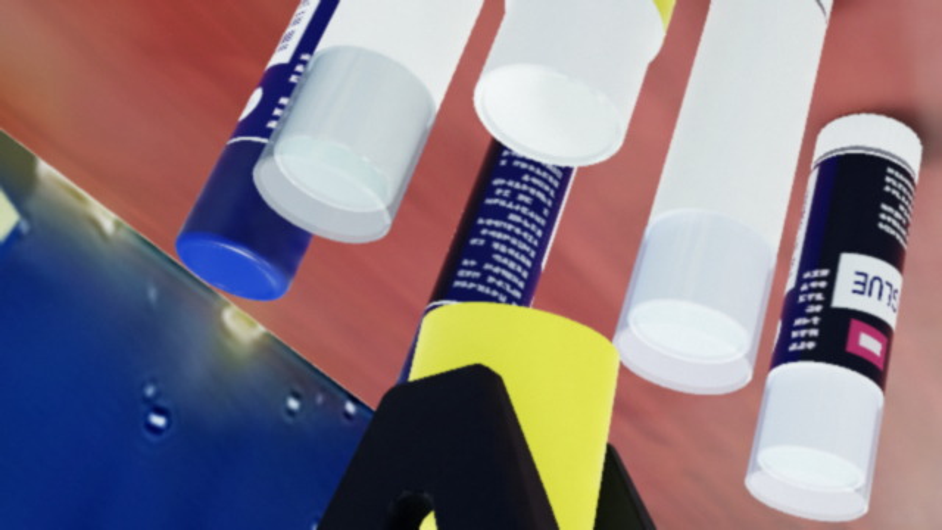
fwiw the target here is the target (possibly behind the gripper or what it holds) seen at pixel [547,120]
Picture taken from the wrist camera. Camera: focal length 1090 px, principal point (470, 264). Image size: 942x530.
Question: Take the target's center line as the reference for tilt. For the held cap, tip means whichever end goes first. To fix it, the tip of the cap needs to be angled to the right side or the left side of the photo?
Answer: It needs to be angled to the right side.
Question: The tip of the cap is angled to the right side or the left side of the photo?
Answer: It is angled to the left side.
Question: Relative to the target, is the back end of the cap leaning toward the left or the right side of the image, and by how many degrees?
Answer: Toward the right side, 7 degrees
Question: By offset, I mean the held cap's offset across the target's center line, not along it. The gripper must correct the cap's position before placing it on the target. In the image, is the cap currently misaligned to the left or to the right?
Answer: To the right
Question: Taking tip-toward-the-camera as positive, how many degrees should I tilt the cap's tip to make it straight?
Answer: -5 degrees
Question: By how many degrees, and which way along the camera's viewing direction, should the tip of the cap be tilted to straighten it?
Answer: 5° away from the camera
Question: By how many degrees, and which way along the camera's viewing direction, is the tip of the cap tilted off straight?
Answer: 5° toward the camera
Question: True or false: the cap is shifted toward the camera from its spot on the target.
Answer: True
